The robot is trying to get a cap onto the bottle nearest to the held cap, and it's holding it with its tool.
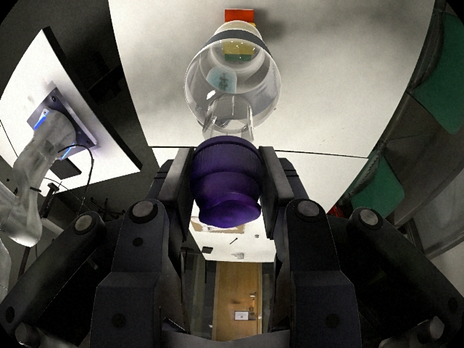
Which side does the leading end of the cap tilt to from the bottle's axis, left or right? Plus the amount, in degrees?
left, 4°
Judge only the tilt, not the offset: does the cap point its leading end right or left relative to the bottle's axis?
left
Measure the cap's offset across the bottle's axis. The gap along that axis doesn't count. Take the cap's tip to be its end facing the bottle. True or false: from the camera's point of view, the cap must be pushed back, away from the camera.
False
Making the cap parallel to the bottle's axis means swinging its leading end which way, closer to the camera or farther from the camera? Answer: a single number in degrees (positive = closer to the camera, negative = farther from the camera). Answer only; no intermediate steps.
+1
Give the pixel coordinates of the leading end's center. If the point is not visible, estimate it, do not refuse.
(226, 161)
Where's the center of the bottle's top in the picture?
(228, 136)
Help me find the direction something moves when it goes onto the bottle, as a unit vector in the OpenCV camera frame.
[0.04, -0.78, 0.62]
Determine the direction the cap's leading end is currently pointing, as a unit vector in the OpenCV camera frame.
[-0.03, -0.78, 0.63]
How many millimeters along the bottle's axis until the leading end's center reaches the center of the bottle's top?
15 mm
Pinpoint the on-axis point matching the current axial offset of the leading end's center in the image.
(226, 157)
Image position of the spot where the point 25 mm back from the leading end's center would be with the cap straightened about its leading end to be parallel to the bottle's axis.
(222, 209)
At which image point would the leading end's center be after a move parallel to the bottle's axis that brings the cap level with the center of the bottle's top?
(228, 140)
